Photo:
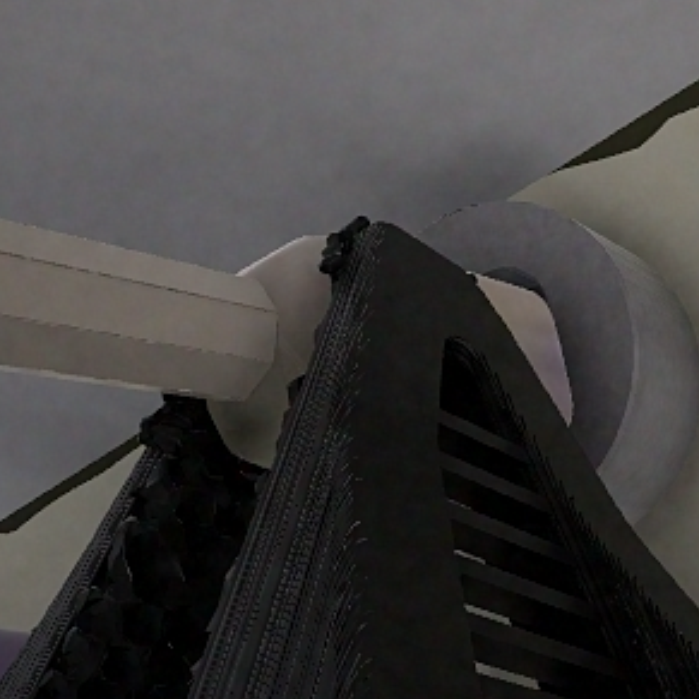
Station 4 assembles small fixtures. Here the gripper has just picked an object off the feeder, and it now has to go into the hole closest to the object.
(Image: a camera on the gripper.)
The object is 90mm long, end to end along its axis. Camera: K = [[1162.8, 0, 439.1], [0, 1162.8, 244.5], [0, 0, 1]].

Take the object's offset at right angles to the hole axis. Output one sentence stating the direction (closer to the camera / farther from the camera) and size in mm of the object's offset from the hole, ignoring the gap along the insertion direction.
The object is 6.4 mm closer to the camera.
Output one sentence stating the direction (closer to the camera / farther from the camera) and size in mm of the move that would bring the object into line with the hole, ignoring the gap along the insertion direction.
Move it 6.4 mm farther from the camera.
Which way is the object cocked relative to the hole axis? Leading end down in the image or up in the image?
up
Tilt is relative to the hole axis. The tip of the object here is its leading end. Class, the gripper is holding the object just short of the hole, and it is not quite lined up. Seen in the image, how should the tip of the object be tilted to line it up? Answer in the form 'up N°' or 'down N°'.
down 3.7°
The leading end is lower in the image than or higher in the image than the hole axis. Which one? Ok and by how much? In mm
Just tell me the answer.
lower, 2.0 mm
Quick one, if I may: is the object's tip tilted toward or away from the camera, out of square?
Toward
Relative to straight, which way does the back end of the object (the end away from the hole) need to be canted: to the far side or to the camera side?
Camera side
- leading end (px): (503, 390)
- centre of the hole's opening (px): (478, 365)
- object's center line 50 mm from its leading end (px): (171, 327)
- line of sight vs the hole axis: 34.0 degrees
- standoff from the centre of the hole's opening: 2.5 mm
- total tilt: 6.6 degrees
